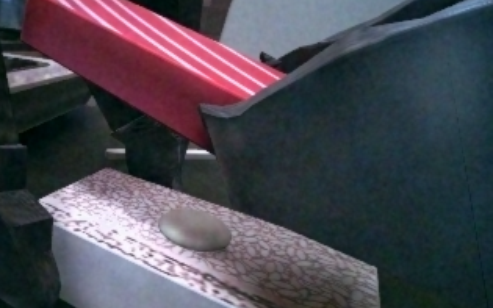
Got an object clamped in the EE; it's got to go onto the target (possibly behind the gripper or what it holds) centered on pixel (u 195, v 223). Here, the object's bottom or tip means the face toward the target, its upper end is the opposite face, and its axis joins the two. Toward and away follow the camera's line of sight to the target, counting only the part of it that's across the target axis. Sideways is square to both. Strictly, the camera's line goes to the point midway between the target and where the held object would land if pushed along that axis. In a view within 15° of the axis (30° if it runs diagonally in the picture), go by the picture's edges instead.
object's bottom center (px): (207, 118)
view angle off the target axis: 62°
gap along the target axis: 2.30 cm
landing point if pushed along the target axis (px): (181, 224)
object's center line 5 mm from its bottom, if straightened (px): (214, 90)
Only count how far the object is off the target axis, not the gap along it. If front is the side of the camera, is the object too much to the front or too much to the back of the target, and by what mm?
Too much to the front, 1.9 mm.
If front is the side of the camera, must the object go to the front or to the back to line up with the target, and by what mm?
To the back, 1.9 mm.
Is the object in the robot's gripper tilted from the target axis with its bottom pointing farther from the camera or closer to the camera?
farther
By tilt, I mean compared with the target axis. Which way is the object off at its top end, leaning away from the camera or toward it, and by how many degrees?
Toward the camera, 8°
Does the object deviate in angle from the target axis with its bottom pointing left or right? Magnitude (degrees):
13° left
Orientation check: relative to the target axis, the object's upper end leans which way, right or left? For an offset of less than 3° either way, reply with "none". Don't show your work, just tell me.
right
